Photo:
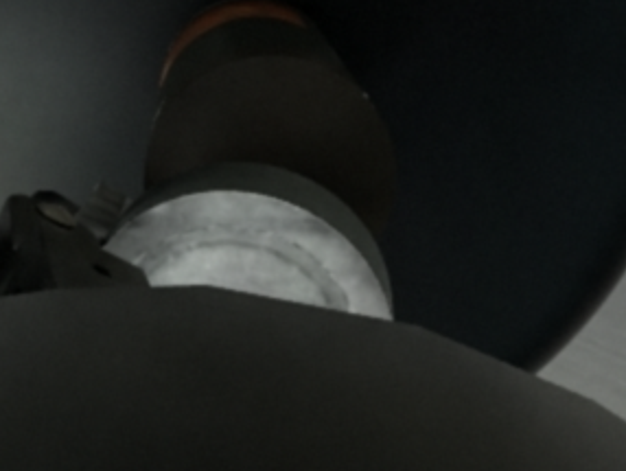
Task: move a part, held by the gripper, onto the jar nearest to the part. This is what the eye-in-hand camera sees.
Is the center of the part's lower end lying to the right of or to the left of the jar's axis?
Left
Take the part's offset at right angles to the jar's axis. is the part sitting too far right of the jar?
no
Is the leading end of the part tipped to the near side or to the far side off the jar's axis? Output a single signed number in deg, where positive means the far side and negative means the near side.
-1
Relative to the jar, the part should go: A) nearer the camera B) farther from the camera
A
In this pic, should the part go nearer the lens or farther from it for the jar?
Nearer
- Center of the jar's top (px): [269, 181]
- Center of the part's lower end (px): [239, 305]
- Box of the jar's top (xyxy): [143, 55, 397, 300]
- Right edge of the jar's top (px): [398, 167]
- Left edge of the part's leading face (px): [93, 314]
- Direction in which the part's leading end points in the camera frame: [0.15, -0.28, 0.95]
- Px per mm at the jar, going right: 6.3
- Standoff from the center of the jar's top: 32 mm
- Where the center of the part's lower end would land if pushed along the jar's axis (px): [235, 233]
